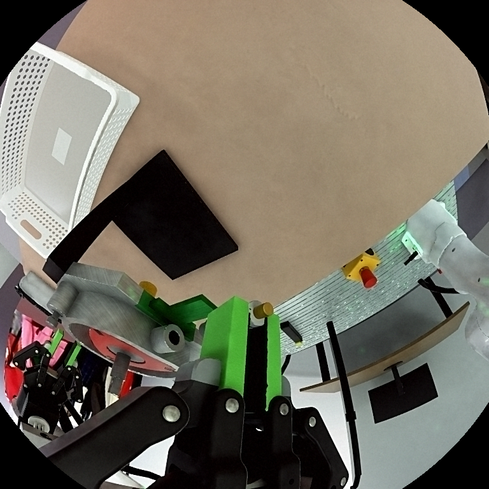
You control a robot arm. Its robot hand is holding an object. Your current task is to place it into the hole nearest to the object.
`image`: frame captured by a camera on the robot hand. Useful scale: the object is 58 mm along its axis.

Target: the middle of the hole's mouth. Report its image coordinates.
(174, 337)
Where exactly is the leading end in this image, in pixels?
(205, 330)
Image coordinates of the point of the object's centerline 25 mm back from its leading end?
(226, 323)
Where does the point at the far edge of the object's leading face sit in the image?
(212, 328)
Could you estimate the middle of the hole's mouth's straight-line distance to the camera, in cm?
14.8 cm
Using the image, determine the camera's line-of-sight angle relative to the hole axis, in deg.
45
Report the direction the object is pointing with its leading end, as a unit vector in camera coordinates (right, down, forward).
[-0.60, 0.47, 0.64]
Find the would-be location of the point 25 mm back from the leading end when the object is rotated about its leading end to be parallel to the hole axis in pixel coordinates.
(239, 320)
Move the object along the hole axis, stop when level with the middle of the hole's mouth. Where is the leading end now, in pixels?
(176, 337)
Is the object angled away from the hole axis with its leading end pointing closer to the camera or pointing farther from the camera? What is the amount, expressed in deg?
25 degrees farther
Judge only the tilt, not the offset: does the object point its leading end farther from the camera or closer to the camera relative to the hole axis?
farther
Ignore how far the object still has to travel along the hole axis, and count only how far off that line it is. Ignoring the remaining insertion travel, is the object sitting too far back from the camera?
Yes.
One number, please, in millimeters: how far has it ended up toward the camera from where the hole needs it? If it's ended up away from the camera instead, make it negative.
-2.1 mm
